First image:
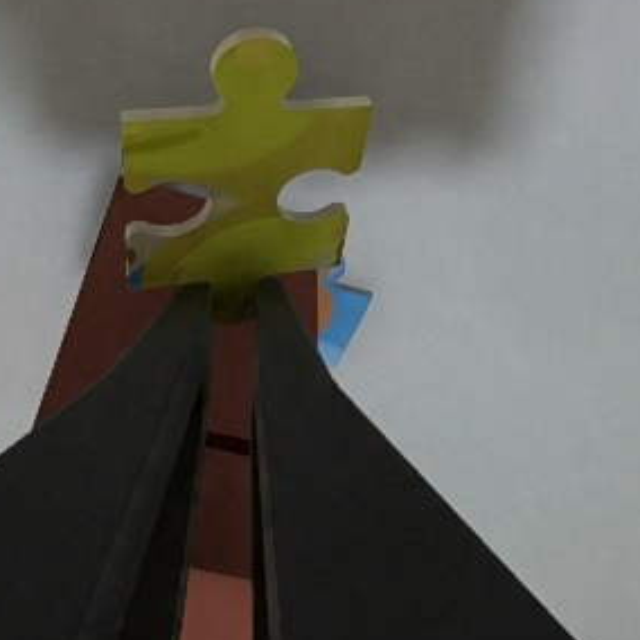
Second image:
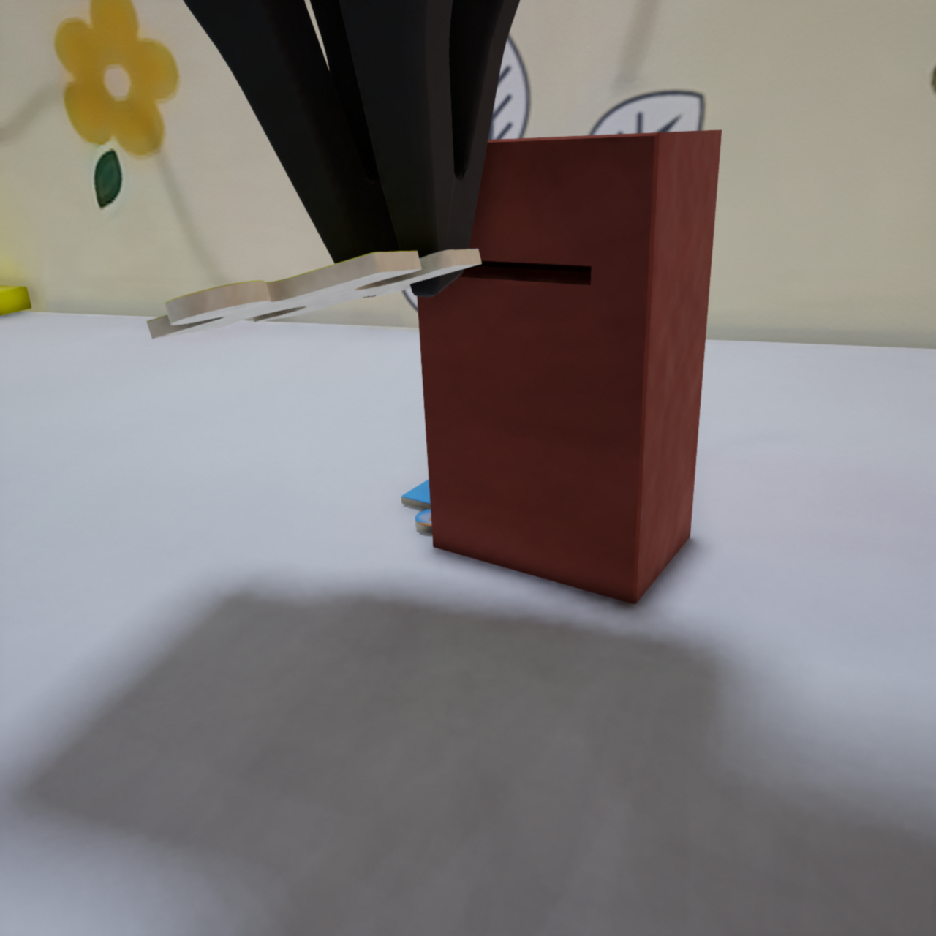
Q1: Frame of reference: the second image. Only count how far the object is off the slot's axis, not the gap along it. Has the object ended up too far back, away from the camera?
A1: No
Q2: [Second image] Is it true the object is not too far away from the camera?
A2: Yes
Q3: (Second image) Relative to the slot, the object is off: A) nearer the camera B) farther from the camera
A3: A
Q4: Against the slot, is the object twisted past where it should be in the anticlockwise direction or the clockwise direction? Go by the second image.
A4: anticlockwise
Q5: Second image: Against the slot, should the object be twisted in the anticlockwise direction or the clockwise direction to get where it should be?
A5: clockwise
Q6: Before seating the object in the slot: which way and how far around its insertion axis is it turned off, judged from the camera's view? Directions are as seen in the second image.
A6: counterclockwise 15.7°
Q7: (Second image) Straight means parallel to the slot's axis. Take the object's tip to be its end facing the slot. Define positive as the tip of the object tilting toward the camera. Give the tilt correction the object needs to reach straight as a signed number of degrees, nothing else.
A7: 13.8
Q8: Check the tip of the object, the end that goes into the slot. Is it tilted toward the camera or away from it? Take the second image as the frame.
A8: Away from it
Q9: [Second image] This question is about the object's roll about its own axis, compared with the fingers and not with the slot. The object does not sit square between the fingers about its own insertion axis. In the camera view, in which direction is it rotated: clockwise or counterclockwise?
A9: Counterclockwise
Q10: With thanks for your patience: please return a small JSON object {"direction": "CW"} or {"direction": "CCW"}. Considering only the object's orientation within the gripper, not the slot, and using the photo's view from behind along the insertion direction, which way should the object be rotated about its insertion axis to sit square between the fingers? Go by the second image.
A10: {"direction": "CW"}
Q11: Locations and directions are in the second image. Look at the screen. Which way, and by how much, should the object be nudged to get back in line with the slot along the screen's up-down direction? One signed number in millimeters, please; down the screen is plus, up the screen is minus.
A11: +3.0 mm
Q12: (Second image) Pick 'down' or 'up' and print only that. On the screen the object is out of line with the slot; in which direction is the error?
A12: up
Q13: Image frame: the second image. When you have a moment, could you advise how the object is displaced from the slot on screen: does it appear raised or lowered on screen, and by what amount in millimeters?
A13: Raised, 3.0 mm
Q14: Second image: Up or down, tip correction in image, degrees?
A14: Up 3.1°
